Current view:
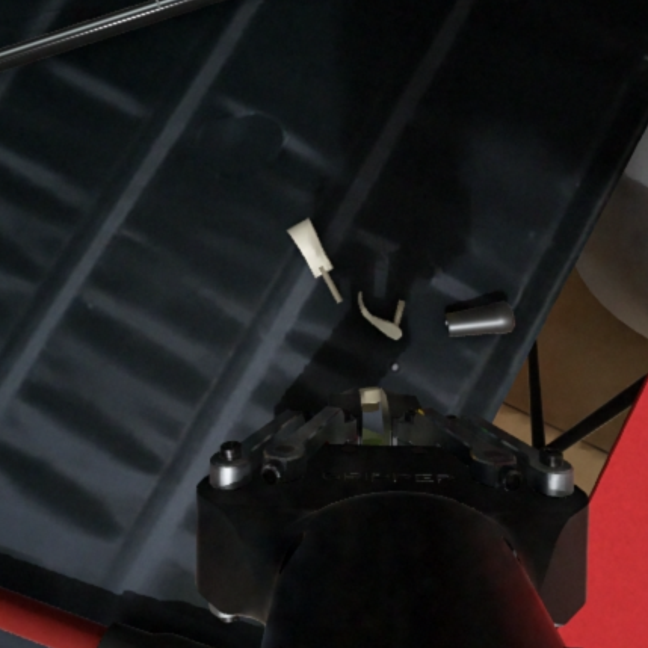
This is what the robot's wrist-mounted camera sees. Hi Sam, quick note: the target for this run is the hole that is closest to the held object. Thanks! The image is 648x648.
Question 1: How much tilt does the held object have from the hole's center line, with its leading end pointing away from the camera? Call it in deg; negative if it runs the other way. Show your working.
If it were straight, the held object would be seen about 79° from end-on
It's seen about 81° from end-on
Its rear end leans 81 - 79 = 2° further from the camera, so its leading end points nearer to the camera
Final answer: -2
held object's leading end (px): (370, 410)
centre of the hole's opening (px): (368, 442)
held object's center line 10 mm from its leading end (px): (368, 389)
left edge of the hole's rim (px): (353, 444)
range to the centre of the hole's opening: 22.9 cm
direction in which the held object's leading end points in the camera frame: [0.11, 0.98, -0.15]
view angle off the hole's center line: 76 degrees
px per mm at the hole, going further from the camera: 0.6
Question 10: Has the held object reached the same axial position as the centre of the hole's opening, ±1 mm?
no
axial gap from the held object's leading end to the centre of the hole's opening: 12.3 mm
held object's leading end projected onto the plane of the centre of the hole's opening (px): (374, 437)
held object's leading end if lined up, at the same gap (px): (365, 414)
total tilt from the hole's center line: 2 degrees
